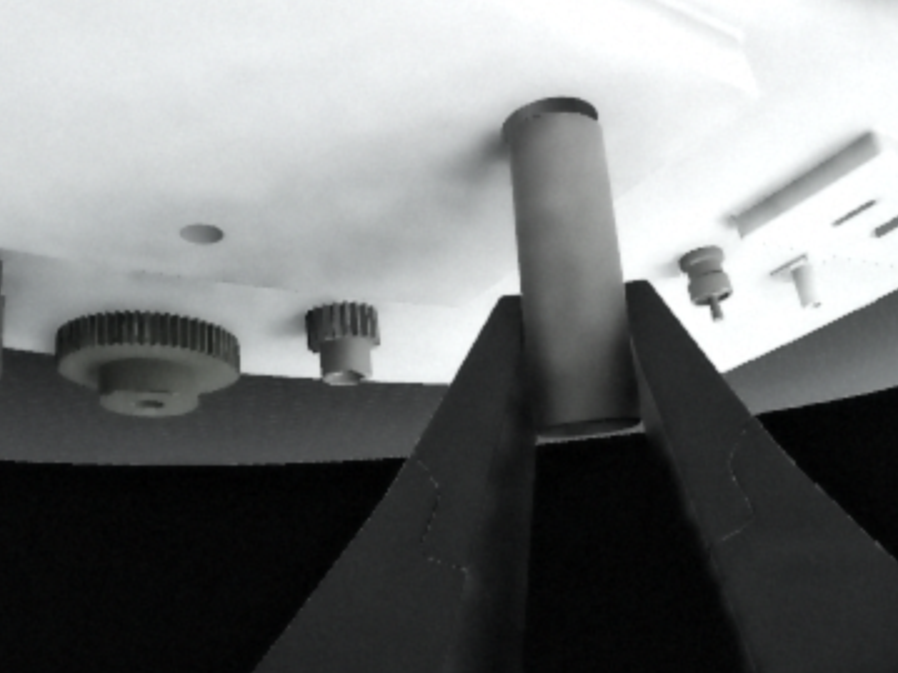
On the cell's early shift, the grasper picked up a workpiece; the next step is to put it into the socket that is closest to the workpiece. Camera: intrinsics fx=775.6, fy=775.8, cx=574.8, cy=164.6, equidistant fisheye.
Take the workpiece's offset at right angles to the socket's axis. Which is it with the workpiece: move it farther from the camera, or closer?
Move it farther from the camera, 1.7 mm.
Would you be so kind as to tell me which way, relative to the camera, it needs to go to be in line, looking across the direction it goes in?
Away from the camera
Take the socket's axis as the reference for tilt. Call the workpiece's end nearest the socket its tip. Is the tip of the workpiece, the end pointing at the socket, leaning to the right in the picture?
Yes
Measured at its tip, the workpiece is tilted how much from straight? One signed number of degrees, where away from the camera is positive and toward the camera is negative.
-3°
